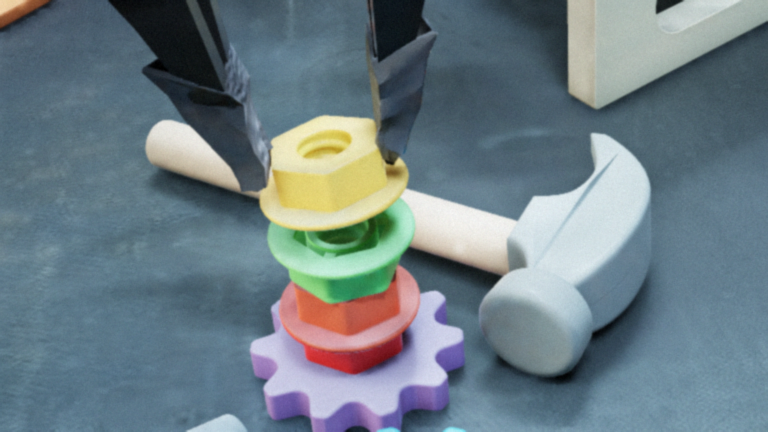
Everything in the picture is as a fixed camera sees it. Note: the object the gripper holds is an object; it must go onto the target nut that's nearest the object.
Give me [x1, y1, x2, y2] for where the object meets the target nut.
[240, 90, 510, 360]
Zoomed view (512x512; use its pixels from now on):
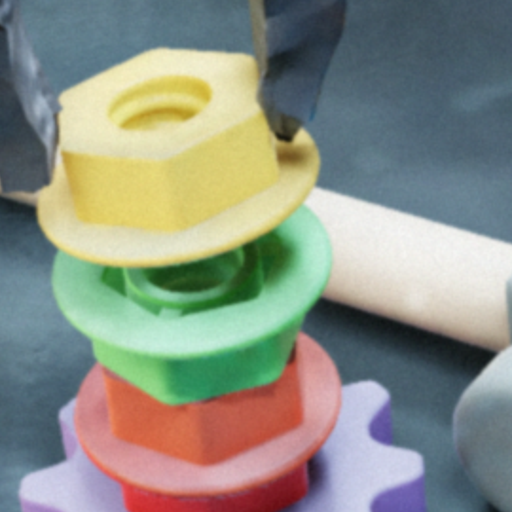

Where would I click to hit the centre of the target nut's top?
(191, 257)

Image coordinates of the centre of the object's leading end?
(179, 190)

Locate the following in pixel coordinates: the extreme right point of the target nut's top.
(332, 239)

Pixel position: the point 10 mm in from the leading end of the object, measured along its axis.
(162, 119)

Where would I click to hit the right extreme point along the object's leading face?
(320, 161)

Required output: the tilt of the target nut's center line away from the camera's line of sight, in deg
51

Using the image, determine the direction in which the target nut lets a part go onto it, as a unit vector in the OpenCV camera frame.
[0.08, 0.78, 0.62]

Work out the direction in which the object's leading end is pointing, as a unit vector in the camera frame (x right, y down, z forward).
[0.18, 0.83, 0.52]

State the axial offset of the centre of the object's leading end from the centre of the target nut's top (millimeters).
10.8

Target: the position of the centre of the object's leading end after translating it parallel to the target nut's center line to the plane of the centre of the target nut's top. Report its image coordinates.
(188, 259)

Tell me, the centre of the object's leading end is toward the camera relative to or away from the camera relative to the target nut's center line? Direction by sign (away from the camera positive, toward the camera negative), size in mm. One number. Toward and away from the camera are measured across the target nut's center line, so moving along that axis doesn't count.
-0.3

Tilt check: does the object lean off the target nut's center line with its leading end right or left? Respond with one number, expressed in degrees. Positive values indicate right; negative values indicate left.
+5

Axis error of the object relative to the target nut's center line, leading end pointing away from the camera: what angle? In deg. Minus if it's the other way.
-7

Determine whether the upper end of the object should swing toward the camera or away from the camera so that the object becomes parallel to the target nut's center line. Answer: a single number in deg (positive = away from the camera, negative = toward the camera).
-7

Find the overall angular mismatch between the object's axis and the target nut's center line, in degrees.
8
